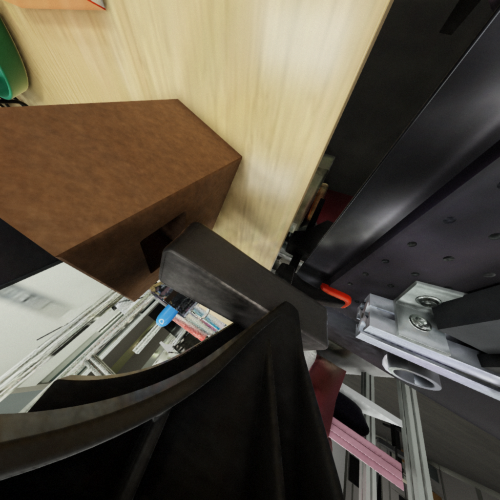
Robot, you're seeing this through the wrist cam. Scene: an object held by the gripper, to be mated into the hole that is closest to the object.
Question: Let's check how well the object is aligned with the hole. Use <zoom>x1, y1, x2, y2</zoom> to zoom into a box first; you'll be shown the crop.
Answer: <zoom>120, 180, 380, 440</zoom>
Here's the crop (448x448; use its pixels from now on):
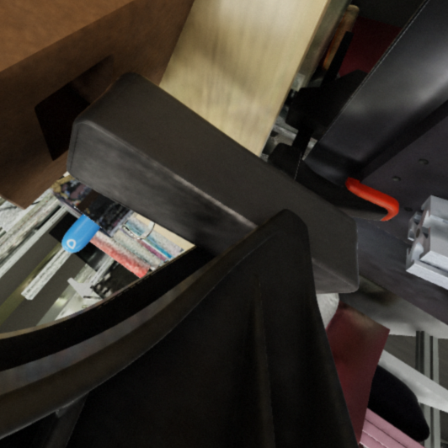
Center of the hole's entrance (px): (80, 114)
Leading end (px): (91, 121)
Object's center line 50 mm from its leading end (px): (191, 183)
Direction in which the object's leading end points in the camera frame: [-0.81, -0.56, -0.17]
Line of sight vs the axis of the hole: 71°
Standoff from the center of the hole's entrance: 4 mm
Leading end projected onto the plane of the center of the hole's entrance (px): (83, 115)
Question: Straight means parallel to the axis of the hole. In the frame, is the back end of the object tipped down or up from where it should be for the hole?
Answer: up
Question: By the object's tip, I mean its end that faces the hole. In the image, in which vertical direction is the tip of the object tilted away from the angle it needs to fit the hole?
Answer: Down
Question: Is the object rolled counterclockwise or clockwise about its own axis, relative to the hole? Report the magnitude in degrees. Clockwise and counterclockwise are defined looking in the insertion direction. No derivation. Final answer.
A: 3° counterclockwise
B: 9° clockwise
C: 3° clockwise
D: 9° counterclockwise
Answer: B
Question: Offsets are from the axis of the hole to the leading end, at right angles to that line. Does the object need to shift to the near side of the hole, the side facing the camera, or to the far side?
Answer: near
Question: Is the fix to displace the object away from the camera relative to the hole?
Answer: No
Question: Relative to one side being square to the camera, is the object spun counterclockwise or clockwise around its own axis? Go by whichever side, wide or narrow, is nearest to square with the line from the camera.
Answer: Clockwise
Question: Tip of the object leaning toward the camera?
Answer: Yes
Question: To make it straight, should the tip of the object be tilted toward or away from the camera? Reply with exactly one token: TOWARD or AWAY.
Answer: AWAY
